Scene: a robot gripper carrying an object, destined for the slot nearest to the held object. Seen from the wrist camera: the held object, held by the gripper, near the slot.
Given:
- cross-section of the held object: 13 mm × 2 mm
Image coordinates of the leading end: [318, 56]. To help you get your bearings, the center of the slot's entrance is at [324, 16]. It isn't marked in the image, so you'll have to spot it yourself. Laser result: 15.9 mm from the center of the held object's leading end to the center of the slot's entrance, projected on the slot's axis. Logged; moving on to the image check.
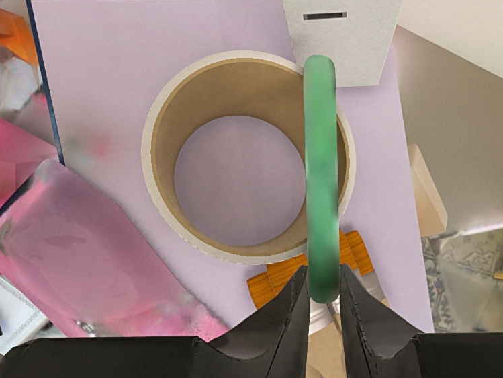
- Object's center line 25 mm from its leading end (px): [320, 119]
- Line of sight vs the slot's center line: 61°
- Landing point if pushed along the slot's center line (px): [317, 15]
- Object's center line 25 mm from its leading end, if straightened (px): [320, 119]
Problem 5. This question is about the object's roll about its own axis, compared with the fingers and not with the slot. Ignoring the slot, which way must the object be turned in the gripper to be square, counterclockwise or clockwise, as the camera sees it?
It must be turned counterclockwise in the gripper.
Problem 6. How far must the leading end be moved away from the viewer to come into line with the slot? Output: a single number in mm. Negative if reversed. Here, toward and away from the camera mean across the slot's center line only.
0.4
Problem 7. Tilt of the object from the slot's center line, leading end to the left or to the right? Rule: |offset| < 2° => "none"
none
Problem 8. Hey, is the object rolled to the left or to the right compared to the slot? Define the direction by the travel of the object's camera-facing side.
Right
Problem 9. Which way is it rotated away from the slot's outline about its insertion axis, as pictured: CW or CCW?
CW
